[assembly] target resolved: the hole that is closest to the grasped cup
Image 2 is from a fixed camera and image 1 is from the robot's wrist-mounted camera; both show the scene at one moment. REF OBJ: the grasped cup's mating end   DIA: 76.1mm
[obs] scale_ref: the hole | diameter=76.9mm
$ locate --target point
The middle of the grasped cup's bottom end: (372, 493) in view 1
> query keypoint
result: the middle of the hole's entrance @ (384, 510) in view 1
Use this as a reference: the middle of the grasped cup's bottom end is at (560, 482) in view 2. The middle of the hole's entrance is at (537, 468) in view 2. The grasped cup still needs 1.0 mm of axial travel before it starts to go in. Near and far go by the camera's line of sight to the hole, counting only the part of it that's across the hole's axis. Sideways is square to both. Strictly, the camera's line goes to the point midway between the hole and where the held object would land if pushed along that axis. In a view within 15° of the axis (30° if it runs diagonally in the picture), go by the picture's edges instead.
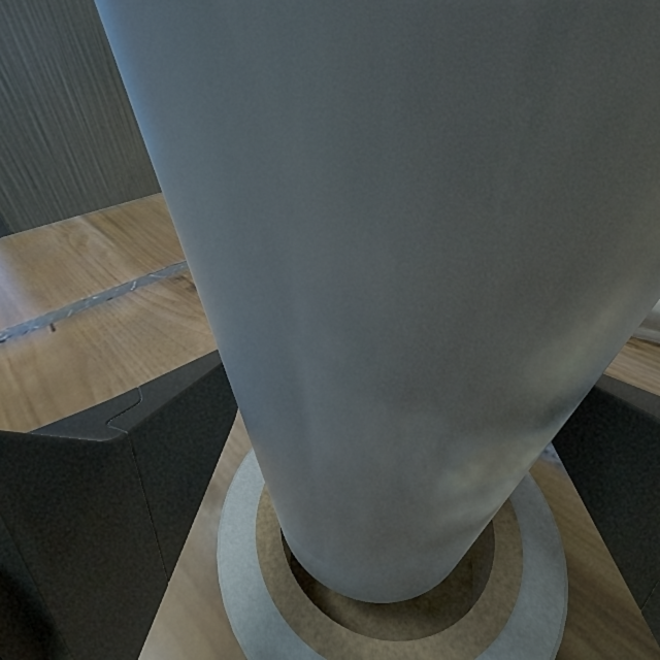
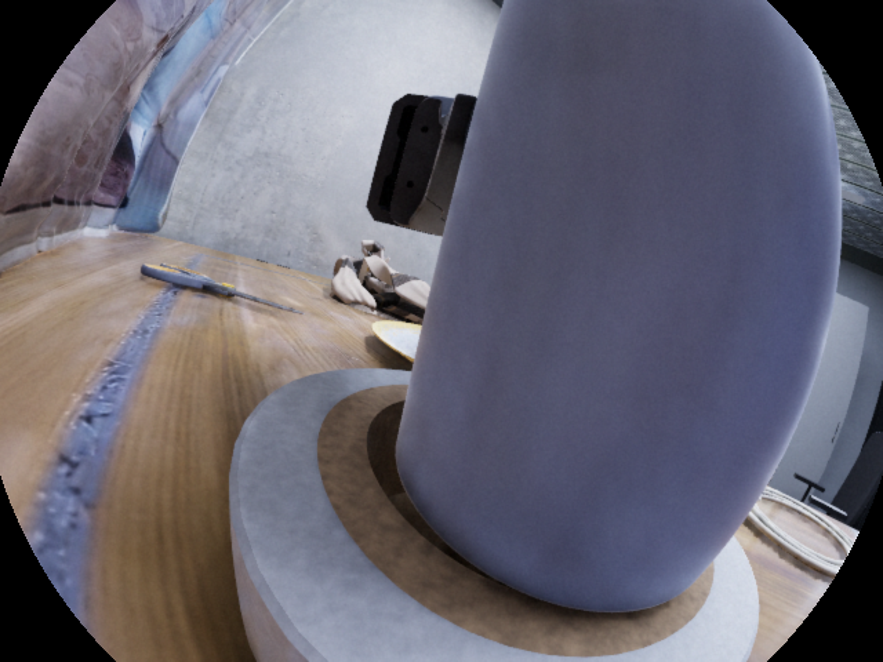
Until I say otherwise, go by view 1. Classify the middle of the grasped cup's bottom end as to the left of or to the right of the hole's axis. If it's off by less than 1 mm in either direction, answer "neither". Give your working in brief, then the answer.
Lower end at (372, 493), hole at (384, 510)
Gap along the axis ≈ 1.0 mm
Pushed straight in, it lands at (372, 495)
Its miss has a component of 14.0 px to the left
Scale that way ≈ 2.7 px/mm
Offset = 14.0 / 2.7 = 5.2 mm
Answer: Left
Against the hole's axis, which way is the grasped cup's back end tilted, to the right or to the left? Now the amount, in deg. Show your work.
Lower end at (372, 493)
50 mm back along its center line: (382, 408)
If it were straight, that would be at (378, 408)
The difference has a component of 4.1 px to the right
At about 3.38 px/mm, that's 4.1 / 3.38 = 1.2 mm
Its back end leans asin(1.2 / 50) = 1° that way, so its lower end points to the left
Answer: 1 deg right
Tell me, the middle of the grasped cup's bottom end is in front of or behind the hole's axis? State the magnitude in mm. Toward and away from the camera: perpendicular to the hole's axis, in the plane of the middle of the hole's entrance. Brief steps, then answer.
View 1: lower end at (372, 493), hole at (384, 510)
View 2: lower end at (560, 482), hole at (537, 468)
Let g be the gap along the axis, d the offset away from view 1's camera, and s the offset to the right in view 1
s ≈ -5.2 mm
In view 1 it looks 5.0 mm out along the axis: 0.44 g + 0.9 d + 0.03 s = 5.0
In view 2 it looks -0.7 mm out along the axis: 0.92 g - 0.39 d - 0.08 s = -0.7
Solving: g = 1.0 mm, d = 5.2 mm
Answer: 5.2 mm behind
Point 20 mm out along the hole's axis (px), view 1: (387, 482)
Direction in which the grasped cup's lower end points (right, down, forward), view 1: [0.01, 0.78, 0.63]
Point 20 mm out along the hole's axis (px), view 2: (572, 389)
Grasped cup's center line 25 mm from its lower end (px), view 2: (608, 374)
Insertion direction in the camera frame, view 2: [-0.31, 0.94, 0.12]
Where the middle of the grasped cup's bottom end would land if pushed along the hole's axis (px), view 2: (558, 486)
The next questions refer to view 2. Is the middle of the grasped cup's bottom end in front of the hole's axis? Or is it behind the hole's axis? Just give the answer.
In front
